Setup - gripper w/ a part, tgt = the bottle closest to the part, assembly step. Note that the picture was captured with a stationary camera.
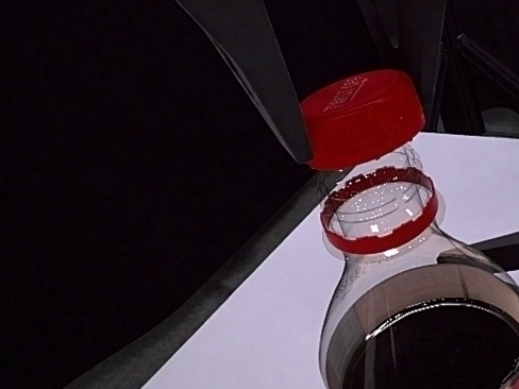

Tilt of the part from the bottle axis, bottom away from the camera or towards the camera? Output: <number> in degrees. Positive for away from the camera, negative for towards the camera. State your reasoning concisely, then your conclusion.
If it were straight, the part would be seen about 63° from end-on
It's seen about 70° from end-on
Its upper end leans 70 - 63 = 7° away from the camera, so its bottom points towards the camera
Final answer: -7

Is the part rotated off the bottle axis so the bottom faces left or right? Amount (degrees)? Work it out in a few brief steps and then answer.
Bottom at (365, 140)
10 mm back along its center line: (351, 102)
If it were straight, that would be at (352, 103)
The difference has a component of 0.9 px left
At about 4.34 px/mm, that's 0.9 / 4.34 = 0.2 mm
Its upper end leans asin(0.2 / 10) = 1° that way, so its bottom points right
Final answer: right, 1°

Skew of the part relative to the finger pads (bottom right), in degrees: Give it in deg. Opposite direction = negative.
0

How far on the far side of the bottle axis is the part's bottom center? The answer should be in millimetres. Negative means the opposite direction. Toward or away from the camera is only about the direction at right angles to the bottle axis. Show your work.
Bottom at (365, 140), bottle at (363, 164)
Gap along the axis ≈ 7.0 mm
Pushed straight on, it lands at (374, 164)
Its miss has a component of 3.5 px towards the camera
Scale that way ≈ 2.03 px/mm
Offset = 3.5 / 2.03 = 1.7 mm
Final answer: -1.7
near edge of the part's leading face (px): (373, 162)
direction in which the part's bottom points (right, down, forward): [0.32, 0.88, 0.34]
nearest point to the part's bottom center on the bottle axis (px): (355, 140)
